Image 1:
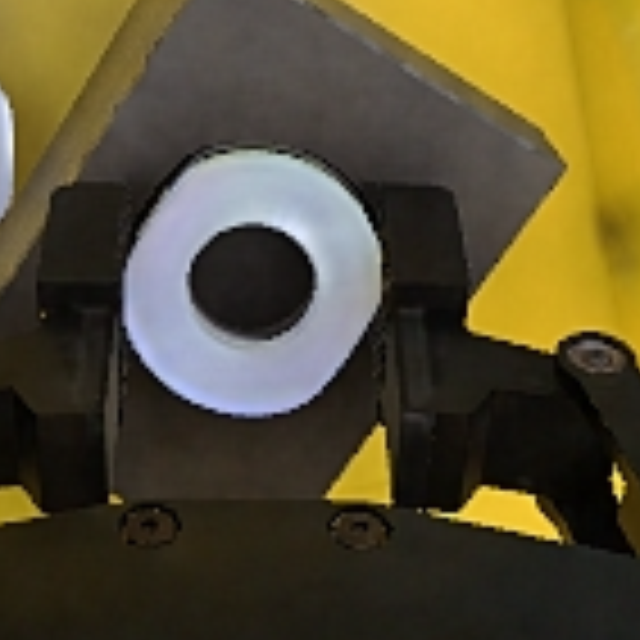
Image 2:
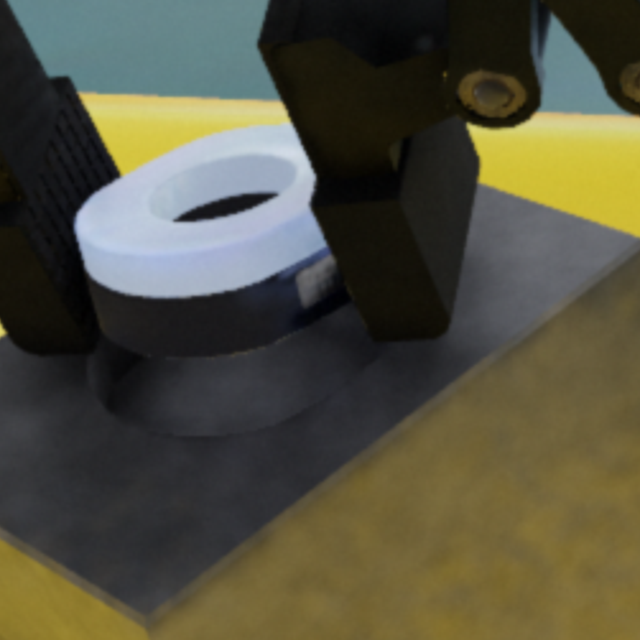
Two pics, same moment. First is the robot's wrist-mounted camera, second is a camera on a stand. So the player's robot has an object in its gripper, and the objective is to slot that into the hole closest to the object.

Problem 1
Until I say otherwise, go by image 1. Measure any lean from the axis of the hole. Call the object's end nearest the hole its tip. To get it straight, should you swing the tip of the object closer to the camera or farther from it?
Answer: closer
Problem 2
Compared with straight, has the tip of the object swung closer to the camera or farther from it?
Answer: farther
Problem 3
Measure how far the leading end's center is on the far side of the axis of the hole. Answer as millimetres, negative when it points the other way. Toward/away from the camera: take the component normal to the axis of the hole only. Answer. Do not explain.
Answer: -2
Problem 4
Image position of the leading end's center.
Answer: x=251, y=267
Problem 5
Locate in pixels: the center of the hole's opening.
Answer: x=249, y=274
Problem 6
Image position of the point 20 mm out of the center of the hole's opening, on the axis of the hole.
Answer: x=257, y=346
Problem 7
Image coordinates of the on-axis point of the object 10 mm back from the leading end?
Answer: x=252, y=289
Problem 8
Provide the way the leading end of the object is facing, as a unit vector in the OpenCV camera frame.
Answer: [0.00, -0.22, 0.98]
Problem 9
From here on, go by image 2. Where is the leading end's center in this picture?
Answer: x=245, y=285
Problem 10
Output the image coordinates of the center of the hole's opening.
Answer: x=248, y=330
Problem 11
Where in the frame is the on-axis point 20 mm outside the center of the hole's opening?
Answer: x=194, y=144
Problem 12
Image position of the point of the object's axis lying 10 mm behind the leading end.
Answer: x=221, y=186
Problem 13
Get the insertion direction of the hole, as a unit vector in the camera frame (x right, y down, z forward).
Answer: [0.28, 0.76, 0.58]
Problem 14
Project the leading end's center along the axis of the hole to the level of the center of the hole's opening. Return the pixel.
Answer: x=254, y=316
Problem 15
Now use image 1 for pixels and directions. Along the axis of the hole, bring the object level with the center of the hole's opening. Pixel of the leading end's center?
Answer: x=249, y=256
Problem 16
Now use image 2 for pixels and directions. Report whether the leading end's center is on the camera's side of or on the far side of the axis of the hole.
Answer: Far side
